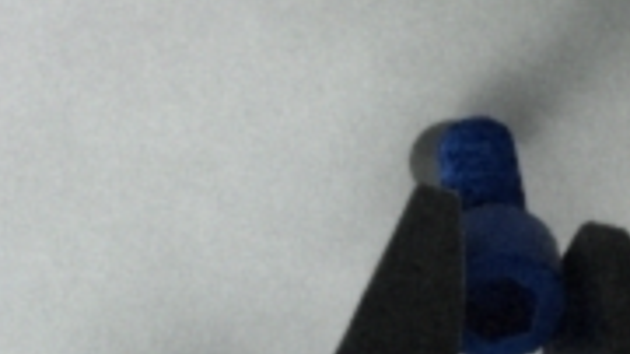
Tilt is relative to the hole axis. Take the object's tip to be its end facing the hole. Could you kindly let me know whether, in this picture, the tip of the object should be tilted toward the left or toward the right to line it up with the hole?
The tip should be tilted toward the left.
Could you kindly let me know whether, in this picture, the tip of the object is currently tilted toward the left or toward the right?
The tip is tilted toward the right.
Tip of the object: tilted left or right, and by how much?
Right by 6.6°
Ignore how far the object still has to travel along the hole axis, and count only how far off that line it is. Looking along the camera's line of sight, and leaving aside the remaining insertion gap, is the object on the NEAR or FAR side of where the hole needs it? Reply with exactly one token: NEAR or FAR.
NEAR
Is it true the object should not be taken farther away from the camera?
No
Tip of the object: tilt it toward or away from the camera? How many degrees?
Away, 10.5°
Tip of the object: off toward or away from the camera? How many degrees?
Toward, 10.5°
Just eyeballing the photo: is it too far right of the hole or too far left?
It's too far right.
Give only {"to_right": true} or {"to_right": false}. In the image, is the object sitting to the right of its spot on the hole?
{"to_right": true}
